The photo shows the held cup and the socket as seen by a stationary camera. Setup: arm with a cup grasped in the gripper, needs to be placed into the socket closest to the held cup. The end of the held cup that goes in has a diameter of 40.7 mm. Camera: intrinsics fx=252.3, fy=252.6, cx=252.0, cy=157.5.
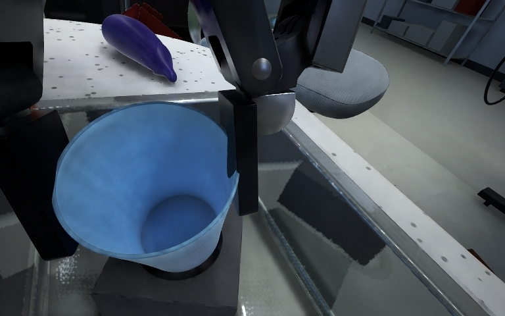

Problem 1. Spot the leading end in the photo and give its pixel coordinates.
(181,230)
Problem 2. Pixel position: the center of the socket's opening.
(181,238)
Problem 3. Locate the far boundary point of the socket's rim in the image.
(181,205)
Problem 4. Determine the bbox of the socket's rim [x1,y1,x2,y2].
[135, 205, 222, 280]
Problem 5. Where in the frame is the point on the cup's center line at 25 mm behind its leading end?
(173,214)
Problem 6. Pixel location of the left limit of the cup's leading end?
(140,234)
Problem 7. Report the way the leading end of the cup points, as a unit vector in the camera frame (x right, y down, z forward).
[-0.12, 0.51, 0.85]
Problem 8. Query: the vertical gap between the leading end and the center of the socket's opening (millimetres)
7.0
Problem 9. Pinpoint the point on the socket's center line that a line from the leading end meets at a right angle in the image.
(181,230)
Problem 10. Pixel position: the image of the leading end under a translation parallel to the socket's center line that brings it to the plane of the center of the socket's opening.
(181,238)
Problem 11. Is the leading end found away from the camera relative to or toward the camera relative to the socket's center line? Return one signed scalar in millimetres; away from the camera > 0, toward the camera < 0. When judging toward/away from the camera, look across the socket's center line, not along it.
0.0
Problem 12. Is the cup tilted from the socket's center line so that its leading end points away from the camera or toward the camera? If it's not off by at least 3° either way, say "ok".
Away
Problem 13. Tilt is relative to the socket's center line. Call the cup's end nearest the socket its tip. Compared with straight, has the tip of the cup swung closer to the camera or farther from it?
farther
